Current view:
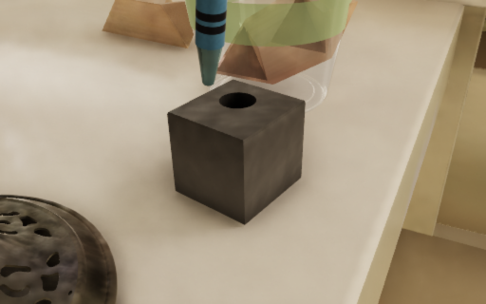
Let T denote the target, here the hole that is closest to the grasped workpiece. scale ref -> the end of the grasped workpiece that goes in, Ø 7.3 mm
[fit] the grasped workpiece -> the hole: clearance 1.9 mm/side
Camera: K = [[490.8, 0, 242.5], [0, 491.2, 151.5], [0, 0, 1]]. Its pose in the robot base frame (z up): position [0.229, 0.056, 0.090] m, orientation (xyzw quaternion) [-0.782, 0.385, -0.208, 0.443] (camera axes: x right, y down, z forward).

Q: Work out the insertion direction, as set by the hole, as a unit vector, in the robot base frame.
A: [0.00, 0.00, -1.00]
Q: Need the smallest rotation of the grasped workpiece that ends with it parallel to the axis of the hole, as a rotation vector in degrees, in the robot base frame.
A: [-10, 4, 0]
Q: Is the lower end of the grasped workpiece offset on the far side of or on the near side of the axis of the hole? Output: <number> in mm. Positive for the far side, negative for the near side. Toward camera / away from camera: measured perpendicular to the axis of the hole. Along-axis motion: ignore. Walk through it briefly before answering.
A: Lower end at (208, 83), hole at (237, 100)
Gap along the axis ≈ 7.5 mm
Pushed straight in, it lands at (209, 107)
Its miss has a component of 6.6 px to the near side
Scale that way ≈ 1.49 px/mm
Offset = 6.6 / 1.49 = 4.4 mm
Answer: -4.4
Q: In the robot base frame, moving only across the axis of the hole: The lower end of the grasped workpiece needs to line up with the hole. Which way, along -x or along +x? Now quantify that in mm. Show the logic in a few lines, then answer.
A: Move right ≈ 8.3 mm, along [0.66, -0.76, 0.00]
Move to the far side ≈ 4.4 mm, along [0.76, 0.66, 0.00]
x: 8.3 × 0.66 + 4.4 × 0.76 = 8.8 mm
Answer: +x, 8.8 mm
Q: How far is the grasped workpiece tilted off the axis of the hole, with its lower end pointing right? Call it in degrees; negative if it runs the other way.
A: -5
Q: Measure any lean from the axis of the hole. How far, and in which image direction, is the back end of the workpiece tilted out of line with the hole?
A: 5° to the right
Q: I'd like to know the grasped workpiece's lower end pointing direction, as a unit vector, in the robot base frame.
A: [0.07, 0.18, -0.98]
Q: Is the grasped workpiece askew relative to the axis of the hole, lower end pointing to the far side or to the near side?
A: far side
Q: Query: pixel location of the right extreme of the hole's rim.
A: (256, 99)
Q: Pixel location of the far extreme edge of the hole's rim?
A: (236, 92)
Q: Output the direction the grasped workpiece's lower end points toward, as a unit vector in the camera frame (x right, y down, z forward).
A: [-0.08, 0.76, 0.65]
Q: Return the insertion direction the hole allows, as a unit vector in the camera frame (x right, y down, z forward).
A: [0.02, 0.85, 0.52]
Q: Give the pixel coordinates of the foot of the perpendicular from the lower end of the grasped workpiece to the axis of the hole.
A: (237, 76)
